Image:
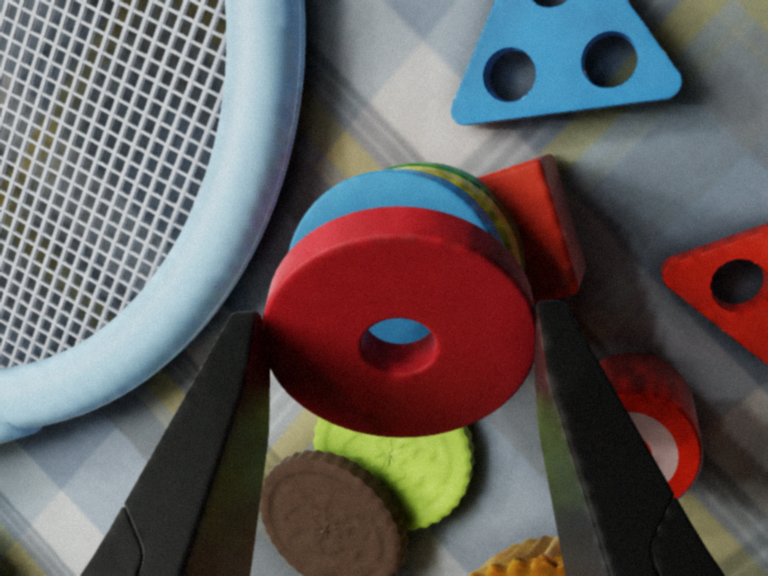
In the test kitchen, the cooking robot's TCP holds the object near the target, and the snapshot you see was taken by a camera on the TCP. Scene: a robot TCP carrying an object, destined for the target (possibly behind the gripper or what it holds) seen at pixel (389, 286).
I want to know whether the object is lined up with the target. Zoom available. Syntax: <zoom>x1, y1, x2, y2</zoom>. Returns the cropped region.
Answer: <zoom>230, 10, 690, 470</zoom>
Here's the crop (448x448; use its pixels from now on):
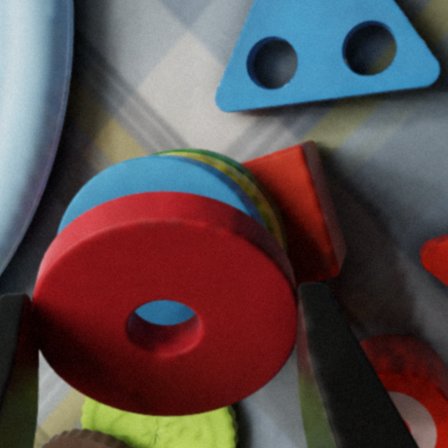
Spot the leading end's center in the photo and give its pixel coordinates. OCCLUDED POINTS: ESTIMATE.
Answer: (165, 297)
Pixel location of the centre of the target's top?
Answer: (155, 269)
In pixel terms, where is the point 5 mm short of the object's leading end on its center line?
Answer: (165, 317)
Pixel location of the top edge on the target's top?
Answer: (155, 155)
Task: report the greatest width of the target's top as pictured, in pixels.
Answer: 224
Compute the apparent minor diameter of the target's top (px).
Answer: 209
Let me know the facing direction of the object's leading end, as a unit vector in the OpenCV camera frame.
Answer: [0.04, -0.63, 0.78]
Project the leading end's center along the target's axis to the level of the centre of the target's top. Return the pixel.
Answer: (192, 275)
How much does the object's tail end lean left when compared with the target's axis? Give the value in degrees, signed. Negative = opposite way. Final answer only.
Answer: -14
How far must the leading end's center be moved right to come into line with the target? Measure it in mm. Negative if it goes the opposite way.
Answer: -7.5
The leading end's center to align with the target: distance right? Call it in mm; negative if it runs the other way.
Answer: -7.5
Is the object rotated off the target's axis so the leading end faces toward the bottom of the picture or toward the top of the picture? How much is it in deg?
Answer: 27° up
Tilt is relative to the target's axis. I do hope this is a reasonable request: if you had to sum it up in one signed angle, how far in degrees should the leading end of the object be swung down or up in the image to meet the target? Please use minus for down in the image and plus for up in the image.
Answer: -27°
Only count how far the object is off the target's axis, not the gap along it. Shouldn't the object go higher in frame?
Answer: Yes
